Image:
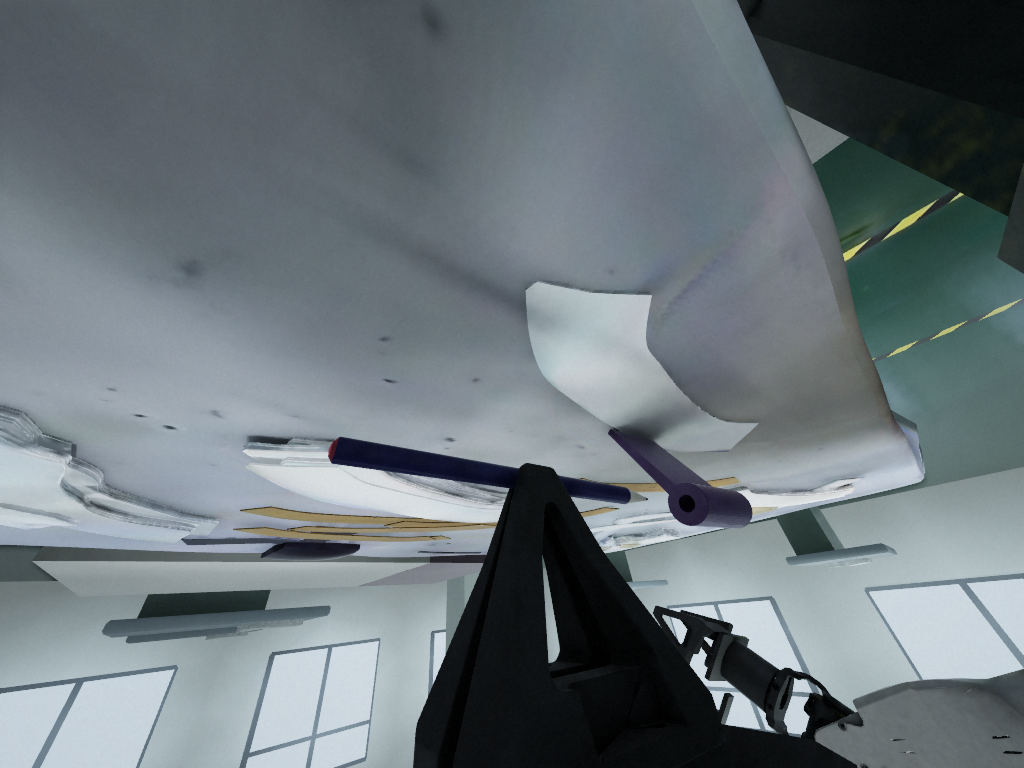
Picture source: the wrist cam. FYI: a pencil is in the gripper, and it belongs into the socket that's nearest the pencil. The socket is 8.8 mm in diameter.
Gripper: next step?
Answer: Move the pencil 2.3 mm closer to the camera. Then slide it straight in.
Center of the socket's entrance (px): (686, 503)
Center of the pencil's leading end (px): (647, 499)
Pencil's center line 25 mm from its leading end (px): (613, 493)
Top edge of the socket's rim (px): (686, 494)
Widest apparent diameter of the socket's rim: 18 px
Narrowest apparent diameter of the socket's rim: 15 px
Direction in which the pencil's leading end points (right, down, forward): [0.84, 0.27, 0.48]
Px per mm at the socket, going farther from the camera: 1.9
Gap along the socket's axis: 28.9 mm
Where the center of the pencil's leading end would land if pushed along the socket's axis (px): (682, 503)
